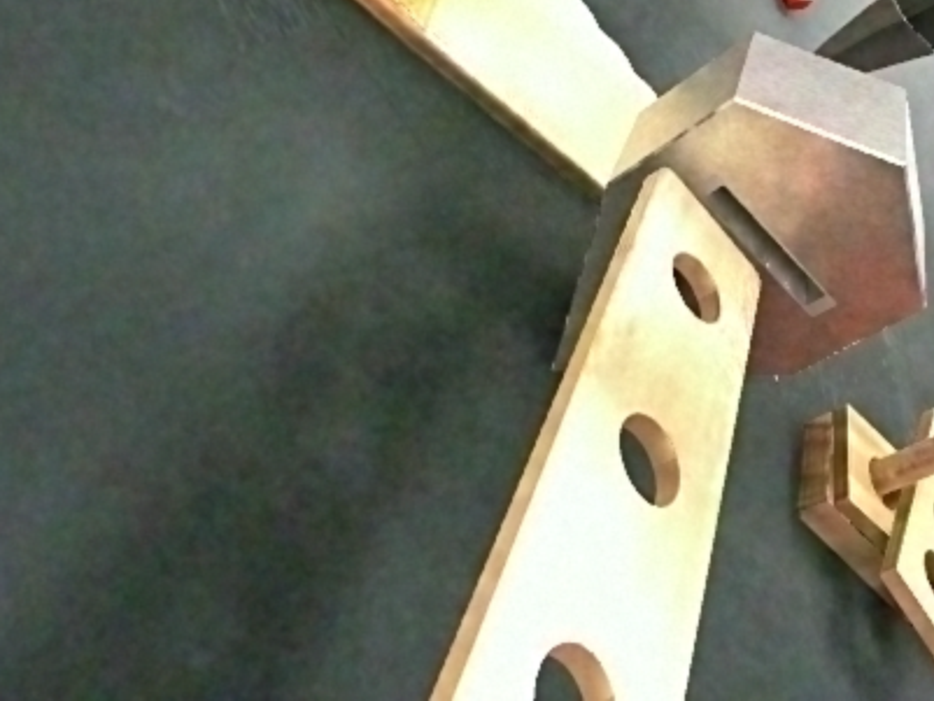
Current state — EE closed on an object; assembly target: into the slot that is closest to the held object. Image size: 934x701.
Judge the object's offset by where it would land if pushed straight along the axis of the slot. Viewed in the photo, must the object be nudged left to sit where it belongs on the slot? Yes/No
No

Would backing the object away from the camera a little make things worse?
No

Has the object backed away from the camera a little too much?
No

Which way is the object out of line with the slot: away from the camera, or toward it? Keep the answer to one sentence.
It is out of line toward the camera.

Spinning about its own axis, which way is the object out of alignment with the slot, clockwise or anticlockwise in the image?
It's out clockwise.

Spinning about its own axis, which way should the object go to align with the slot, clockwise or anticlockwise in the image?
It should go anticlockwise.

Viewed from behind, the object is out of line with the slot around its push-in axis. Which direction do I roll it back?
Counterclockwise

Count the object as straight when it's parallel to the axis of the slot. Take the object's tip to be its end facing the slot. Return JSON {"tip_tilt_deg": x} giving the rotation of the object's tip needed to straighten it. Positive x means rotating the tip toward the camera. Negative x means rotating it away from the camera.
{"tip_tilt_deg": 3}

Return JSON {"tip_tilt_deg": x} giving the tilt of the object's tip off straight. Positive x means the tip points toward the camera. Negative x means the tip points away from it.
{"tip_tilt_deg": -3}
